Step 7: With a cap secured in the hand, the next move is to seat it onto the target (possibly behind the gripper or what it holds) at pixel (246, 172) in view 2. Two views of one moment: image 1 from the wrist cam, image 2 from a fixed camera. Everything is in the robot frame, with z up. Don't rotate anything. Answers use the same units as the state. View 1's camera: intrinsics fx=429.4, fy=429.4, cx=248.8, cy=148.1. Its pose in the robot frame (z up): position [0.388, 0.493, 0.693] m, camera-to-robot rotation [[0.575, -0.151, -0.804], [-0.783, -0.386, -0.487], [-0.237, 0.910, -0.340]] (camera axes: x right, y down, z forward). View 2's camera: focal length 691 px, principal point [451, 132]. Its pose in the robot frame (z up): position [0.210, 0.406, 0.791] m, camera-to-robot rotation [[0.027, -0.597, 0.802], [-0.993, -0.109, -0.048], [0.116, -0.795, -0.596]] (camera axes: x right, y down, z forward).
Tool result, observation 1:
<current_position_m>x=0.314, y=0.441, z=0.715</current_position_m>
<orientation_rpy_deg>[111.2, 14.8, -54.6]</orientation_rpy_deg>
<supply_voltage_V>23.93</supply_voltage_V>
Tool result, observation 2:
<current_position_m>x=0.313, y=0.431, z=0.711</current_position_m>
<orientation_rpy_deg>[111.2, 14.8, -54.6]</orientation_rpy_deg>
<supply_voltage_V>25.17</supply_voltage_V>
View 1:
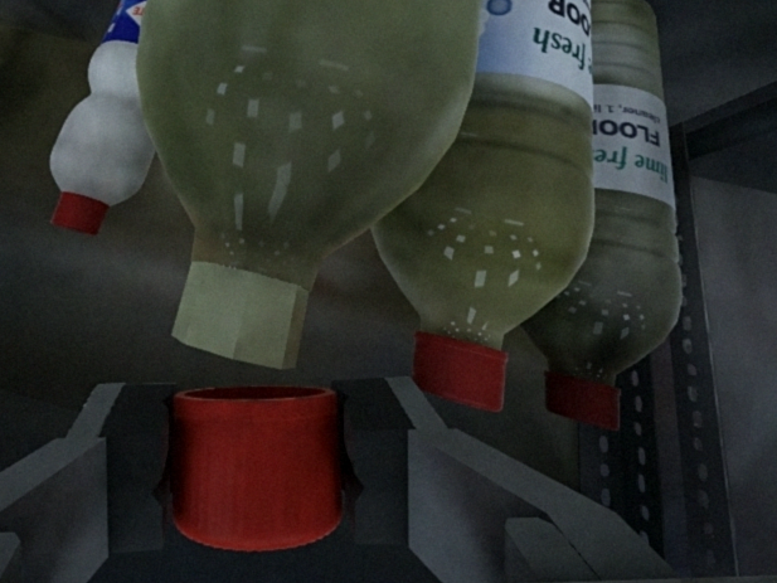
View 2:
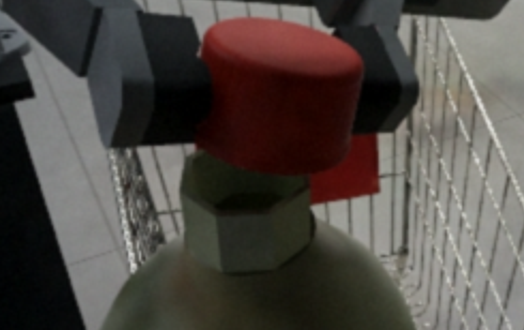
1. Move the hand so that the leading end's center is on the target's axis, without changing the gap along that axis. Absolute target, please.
x=0.308, y=0.435, z=0.711
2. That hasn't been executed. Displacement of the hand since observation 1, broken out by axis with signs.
x=-0.001, y=-0.010, z=-0.004
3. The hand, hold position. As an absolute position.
x=0.313, y=0.431, z=0.711
